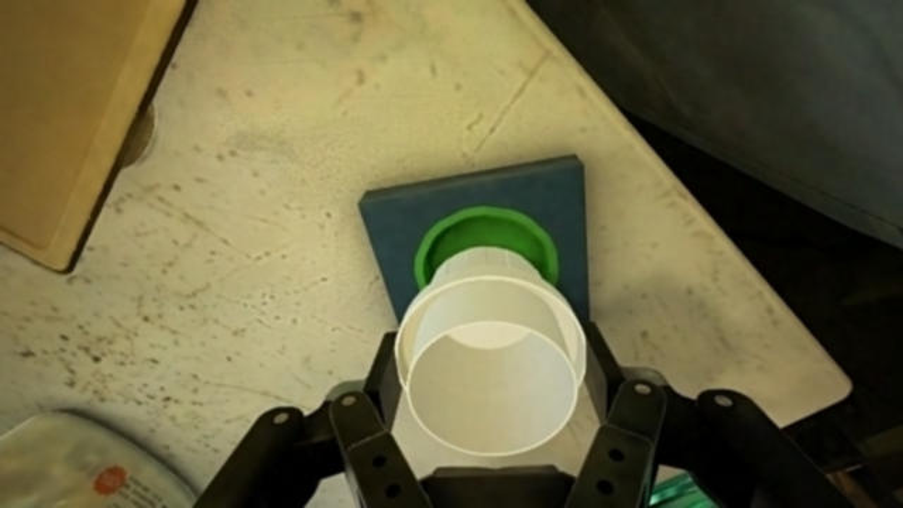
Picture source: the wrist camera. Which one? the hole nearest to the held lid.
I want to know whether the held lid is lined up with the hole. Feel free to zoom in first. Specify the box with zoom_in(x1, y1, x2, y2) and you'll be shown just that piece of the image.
zoom_in(350, 118, 740, 508)
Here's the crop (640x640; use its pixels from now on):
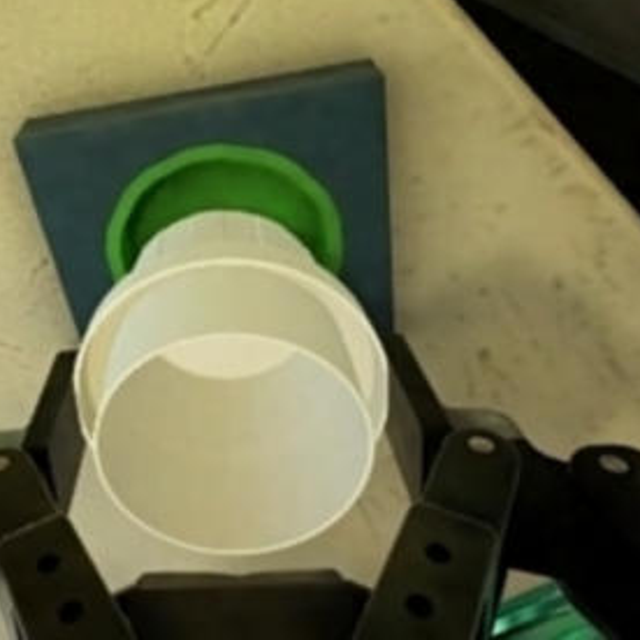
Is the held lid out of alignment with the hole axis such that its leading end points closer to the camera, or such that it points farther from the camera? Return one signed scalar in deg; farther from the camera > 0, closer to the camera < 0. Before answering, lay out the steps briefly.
Leading end at [223, 298]
50 mm back along its center line: [229, 407]
If it were straight, that would be at [229, 427]
The difference has a component of 18.7 px closer to the camera
At about 3.14 px/mm, that's 18.7 / 3.14 = 6.0 mm
Its rear end leans asin(6.0 / 50) = 7° that way, so its leading end points farther from the camera
Answer: 7
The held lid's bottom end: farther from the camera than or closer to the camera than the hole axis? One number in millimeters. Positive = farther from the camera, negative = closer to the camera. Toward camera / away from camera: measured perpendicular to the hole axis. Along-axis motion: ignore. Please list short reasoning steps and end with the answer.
Leading end at [223, 298], hole at [223, 253]
Gap along the axis ≈ 4.9 mm
Pushed straight in, it lands at [223, 288]
Its miss has a component of 35.0 px farther from the camera
Scale that way ≈ 2.76 px/mm
Offset = 35.0 / 2.76 = 12.7 mm
Answer: 12.7
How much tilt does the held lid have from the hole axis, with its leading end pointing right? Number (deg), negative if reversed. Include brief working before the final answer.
Leading end at [223, 298]
50 mm back along its center line: [229, 407]
If it were straight, that would be at [229, 427]
The difference has a component of 1.1 px right
At about 4.37 px/mm, that's 1.1 / 4.37 = 0.3 mm
Its rear end leans asin(0.3 / 50) = 0° that way
Answer: 0
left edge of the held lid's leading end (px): [127, 301]
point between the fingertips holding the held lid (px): [226, 356]
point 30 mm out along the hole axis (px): [226, 316]
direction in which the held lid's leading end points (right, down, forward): [0.06, -0.38, 0.92]
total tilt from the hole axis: 7°
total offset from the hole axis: 12.7 mm
